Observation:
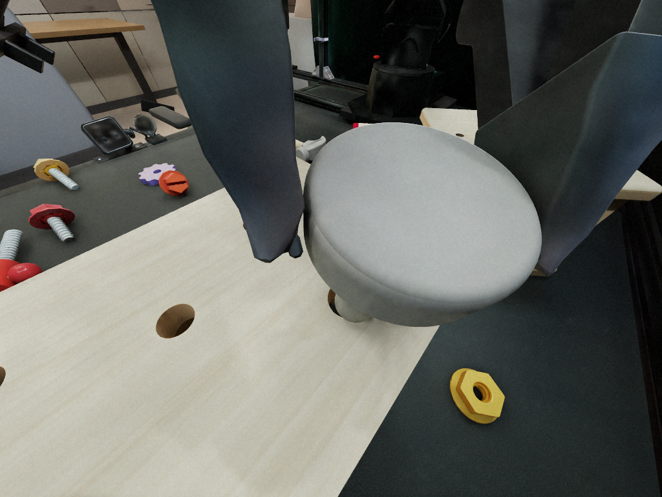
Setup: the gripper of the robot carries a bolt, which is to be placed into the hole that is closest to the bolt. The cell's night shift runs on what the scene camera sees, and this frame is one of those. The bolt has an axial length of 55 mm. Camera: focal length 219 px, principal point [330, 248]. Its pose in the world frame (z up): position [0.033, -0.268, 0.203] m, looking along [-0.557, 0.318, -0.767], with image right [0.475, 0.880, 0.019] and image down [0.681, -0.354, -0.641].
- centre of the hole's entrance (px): [349, 298]
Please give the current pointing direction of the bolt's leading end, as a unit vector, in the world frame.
[-0.18, 0.02, -0.98]
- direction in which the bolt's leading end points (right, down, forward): [-0.08, 0.50, 0.86]
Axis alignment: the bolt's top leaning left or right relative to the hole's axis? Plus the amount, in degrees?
6° right
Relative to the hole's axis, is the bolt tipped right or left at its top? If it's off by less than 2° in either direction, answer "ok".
right
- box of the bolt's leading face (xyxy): [334, 283, 374, 323]
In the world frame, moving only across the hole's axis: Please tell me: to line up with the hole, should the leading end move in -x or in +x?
-x
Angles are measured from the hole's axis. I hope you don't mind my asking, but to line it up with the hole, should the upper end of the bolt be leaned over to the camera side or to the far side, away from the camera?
Far side
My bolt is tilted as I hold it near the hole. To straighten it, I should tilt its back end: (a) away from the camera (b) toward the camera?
a
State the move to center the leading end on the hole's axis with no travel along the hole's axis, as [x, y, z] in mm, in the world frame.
[-3.4, 0.0, 0.0]
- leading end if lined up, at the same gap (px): [349, 294]
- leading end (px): [354, 302]
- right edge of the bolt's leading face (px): [374, 307]
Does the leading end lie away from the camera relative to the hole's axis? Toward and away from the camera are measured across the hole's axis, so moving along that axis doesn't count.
no
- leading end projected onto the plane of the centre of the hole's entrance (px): [353, 305]
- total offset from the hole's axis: 3.4 mm
